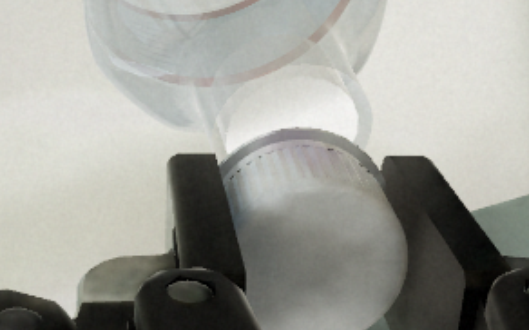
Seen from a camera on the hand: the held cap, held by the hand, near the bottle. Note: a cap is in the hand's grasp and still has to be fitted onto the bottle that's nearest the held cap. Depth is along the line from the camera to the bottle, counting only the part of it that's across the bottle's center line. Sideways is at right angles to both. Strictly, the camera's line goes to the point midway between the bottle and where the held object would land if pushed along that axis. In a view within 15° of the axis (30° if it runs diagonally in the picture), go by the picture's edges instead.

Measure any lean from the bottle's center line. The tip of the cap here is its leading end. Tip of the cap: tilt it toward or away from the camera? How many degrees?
Toward, 14°

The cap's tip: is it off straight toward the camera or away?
Away, by 14°.

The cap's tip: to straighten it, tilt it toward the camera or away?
Toward, by 14°.

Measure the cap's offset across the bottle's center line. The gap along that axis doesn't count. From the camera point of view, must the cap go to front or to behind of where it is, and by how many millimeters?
To behind, 6.3 mm

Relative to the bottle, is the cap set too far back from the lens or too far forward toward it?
Too far forward toward the lens, 6.3 mm.

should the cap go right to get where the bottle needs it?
yes

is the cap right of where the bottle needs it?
no

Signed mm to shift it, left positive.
-4.4 mm
